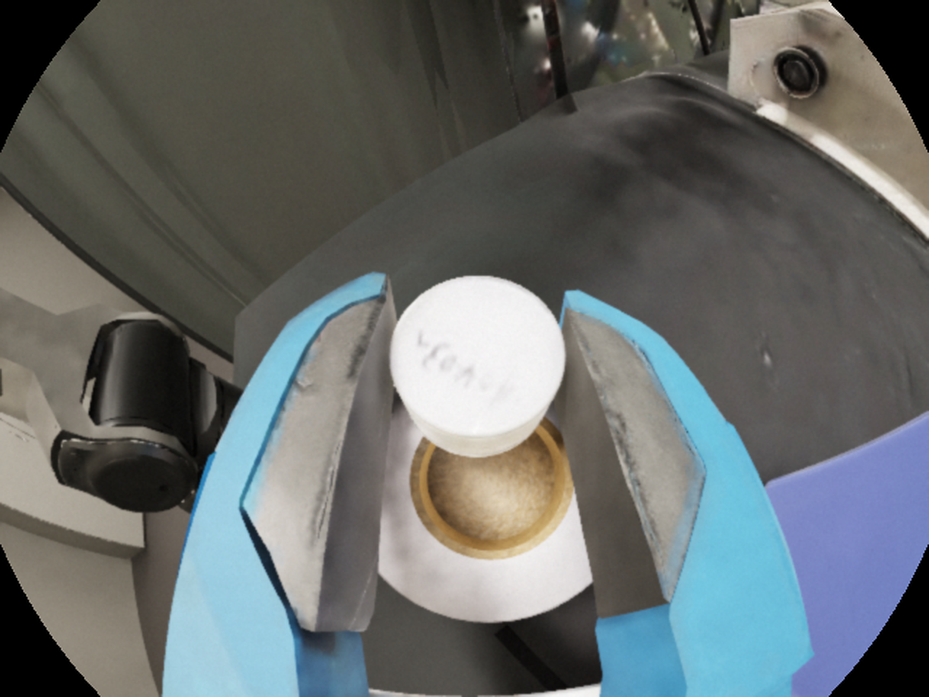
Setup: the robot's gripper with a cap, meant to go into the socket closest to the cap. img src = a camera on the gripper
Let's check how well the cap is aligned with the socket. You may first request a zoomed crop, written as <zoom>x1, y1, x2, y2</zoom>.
<zoom>270, 130, 770, 630</zoom>
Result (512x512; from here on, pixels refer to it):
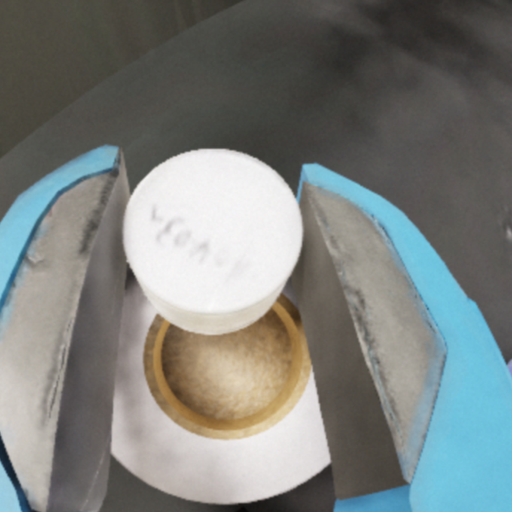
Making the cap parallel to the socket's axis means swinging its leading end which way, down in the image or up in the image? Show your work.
Leading end at (212, 258)
20 mm back along its center line: (212, 228)
If it were straight, that would be at (211, 238)
The difference has a component of 9.3 px up in the image
At about 4.43 px/mm, that's 9.3 / 4.43 = 2.1 mm
Its rear end leans asin(2.1 / 20) = 6° that way, so its leading end points down in the image
=> up
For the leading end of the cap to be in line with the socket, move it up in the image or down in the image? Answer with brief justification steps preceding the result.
Leading end at (212, 258), socket at (228, 358)
Gap along the axis ≈ 6.2 mm
Pushed straight in, it lands at (212, 263)
Its miss has a component of 95.4 px up in the image
Scale that way ≈ 3.55 px/mm
Offset = 95.4 / 3.55 = 26.9 mm
=> down
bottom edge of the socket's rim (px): (228, 430)
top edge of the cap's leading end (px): (211, 192)
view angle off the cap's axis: 19°
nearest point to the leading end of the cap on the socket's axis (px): (229, 359)
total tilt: 6°
